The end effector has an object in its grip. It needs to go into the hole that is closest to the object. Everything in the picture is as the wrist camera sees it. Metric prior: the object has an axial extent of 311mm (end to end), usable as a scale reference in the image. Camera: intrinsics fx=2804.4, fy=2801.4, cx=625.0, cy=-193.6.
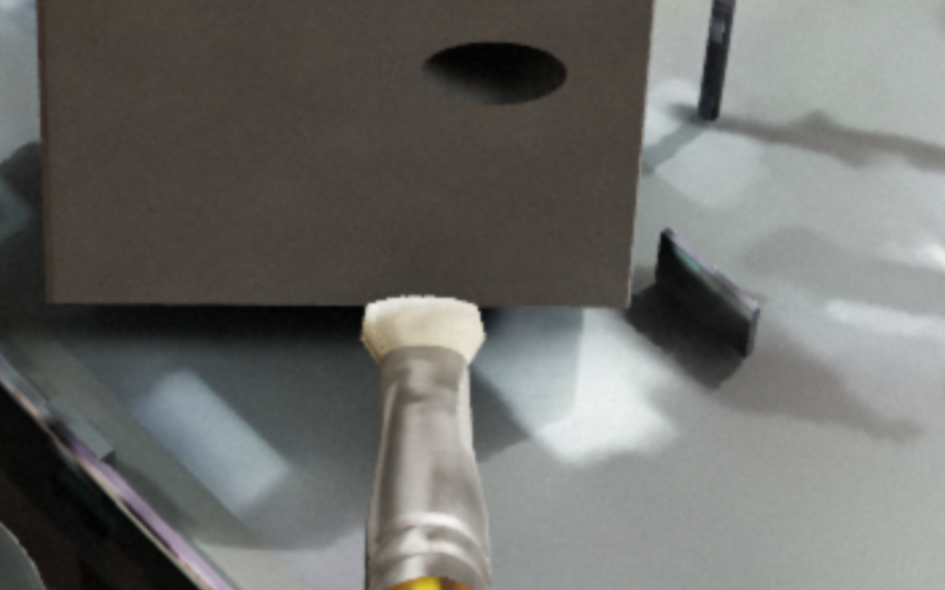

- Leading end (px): x=422, y=299
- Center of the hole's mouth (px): x=493, y=73
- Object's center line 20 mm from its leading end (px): x=424, y=433
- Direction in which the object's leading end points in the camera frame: [-0.08, -0.34, 0.94]
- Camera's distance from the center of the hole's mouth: 25.1 cm

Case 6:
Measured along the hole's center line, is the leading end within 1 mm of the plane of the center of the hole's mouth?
No
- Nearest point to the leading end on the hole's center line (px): x=503, y=248
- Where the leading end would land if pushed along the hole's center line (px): x=419, y=121

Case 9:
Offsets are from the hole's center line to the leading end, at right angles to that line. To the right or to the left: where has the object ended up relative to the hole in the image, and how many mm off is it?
To the left, 6.8 mm

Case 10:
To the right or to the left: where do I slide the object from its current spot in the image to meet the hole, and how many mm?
To the right, 6.8 mm

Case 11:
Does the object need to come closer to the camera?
Yes.

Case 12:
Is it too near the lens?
No

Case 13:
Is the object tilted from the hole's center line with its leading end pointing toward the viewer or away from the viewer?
Away

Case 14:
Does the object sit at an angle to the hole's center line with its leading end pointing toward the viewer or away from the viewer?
Away
